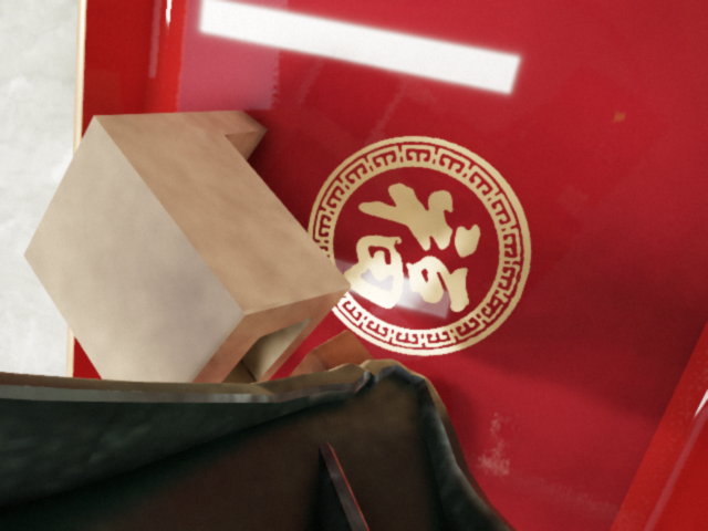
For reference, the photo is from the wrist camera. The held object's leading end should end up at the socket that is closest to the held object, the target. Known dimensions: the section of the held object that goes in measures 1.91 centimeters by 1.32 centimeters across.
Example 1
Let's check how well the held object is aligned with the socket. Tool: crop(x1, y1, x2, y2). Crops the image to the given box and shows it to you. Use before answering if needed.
crop(180, 210, 470, 500)
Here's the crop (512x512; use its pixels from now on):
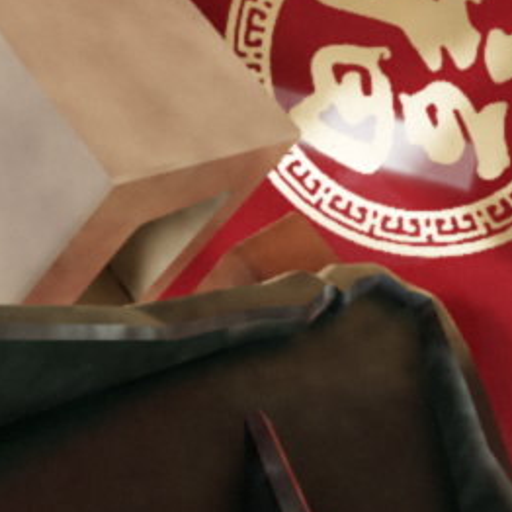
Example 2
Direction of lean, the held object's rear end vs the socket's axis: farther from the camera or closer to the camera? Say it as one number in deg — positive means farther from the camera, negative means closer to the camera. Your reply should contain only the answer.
-4
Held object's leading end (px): [220, 268]
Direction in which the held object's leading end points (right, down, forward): [-0.62, -0.70, 0.35]
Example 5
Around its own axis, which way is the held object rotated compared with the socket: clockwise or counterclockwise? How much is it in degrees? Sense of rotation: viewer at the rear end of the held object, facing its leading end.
0°
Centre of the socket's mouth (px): [140, 264]
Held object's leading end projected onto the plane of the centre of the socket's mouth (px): [200, 241]
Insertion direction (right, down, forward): [-0.63, -0.73, 0.28]
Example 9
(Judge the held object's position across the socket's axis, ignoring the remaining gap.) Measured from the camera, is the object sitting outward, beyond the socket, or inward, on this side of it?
Outward
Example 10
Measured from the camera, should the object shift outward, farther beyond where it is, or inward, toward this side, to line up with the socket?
Inward
